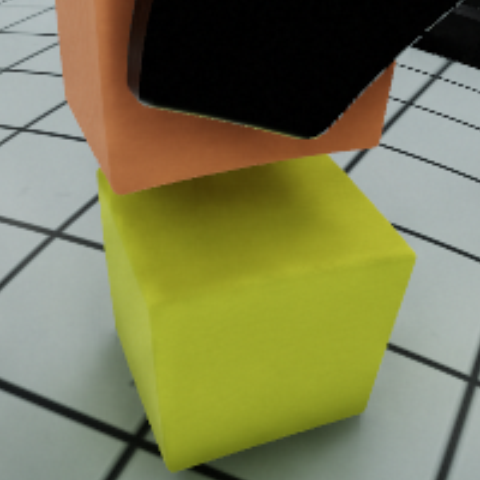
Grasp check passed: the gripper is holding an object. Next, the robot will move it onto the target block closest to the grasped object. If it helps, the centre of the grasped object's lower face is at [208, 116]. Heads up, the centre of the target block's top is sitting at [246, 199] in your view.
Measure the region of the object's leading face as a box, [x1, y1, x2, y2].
[65, 66, 382, 201]

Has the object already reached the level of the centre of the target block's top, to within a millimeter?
No

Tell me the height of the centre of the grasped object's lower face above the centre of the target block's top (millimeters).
7.8 mm

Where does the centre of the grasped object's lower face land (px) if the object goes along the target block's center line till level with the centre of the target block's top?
[205, 163]

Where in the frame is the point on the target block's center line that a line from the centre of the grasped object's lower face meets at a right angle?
[251, 148]

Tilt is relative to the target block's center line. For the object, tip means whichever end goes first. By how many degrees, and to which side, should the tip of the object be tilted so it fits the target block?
2° to the left

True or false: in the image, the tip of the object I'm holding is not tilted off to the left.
True

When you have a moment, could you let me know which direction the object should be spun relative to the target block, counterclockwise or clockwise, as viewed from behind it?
Clockwise

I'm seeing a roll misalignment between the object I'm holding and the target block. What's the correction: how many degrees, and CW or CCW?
3° CW

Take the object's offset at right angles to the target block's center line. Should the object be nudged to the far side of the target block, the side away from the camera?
No

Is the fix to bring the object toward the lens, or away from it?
Toward the lens, 9.5 mm.

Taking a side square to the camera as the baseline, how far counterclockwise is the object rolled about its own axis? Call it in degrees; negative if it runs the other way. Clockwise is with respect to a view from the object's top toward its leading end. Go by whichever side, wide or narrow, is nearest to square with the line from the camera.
20

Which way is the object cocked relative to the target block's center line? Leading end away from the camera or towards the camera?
Towards

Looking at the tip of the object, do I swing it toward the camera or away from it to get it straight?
Away
